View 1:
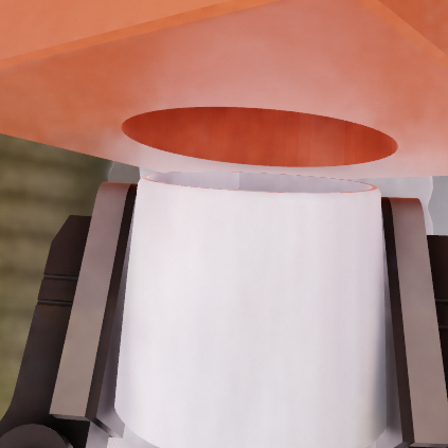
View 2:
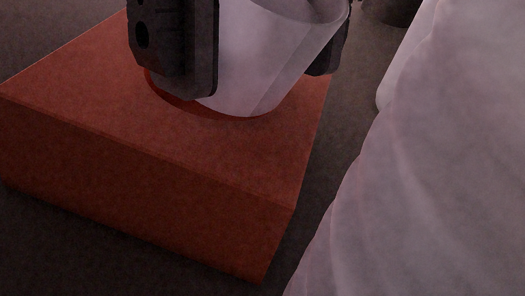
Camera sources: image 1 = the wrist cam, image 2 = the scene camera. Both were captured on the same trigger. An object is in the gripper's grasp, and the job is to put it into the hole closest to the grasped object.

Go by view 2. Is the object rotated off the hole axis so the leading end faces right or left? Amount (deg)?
Left, 10 degrees

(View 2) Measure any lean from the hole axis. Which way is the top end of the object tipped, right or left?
It's tipped right.
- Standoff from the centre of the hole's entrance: 5.6 mm
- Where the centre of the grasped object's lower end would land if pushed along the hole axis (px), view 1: [260, 147]
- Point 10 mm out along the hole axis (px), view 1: [253, 204]
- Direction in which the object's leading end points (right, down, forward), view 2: [-0.41, 0.60, 0.69]
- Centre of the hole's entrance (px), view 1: [257, 142]
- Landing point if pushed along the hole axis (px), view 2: [222, 84]

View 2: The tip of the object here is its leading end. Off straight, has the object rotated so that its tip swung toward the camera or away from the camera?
Away from the camera

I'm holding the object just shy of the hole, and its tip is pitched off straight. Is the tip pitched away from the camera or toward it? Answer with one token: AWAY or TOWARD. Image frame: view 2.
AWAY

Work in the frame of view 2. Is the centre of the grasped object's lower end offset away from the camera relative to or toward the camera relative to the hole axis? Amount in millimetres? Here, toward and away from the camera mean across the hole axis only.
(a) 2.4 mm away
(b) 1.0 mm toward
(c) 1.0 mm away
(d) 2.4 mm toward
d
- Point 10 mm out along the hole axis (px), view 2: [220, 50]
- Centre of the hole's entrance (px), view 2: [214, 78]
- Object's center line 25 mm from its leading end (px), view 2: [258, 2]
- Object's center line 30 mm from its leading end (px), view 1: [251, 364]
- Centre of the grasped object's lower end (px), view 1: [258, 180]
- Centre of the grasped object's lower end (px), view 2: [225, 69]

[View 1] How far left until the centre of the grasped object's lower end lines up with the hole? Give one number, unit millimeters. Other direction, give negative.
0.6
